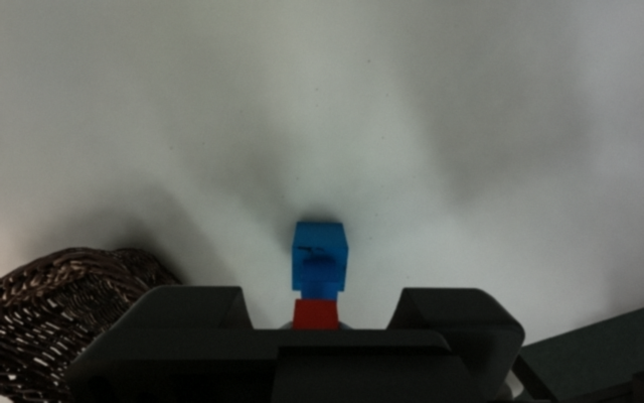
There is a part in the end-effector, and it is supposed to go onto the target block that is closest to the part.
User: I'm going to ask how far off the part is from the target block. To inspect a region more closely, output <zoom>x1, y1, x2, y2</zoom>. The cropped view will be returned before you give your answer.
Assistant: <zoom>270, 240, 380, 350</zoom>
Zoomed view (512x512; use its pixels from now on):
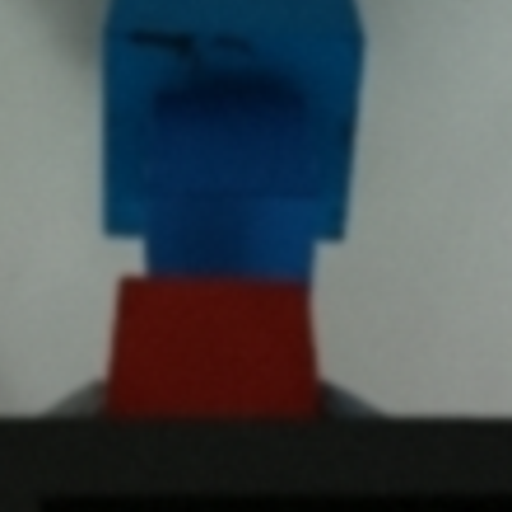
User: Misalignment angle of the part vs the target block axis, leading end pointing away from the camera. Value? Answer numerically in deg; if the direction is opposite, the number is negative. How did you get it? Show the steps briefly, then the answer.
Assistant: Leading end at (208, 353)
10 mm back along its center line: (208, 408)
If it were straight, that would be at (208, 411)
The difference has a component of 3.1 px closer to the camera
At about 5.09 px/mm, that's 3.1 / 5.09 = 0.6 mm
Its tail end leans asin(0.6 / 10) = 3° that way, so its leading end points farther from the camera
Final answer: 3
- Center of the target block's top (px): (229, 263)
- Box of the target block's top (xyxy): [143, 192, 320, 330]
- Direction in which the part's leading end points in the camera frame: [-0.03, -0.29, 0.96]
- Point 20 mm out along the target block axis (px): (230, 363)
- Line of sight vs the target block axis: 44 deg
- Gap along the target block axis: 18.4 mm
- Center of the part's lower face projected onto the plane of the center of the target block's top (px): (210, 262)
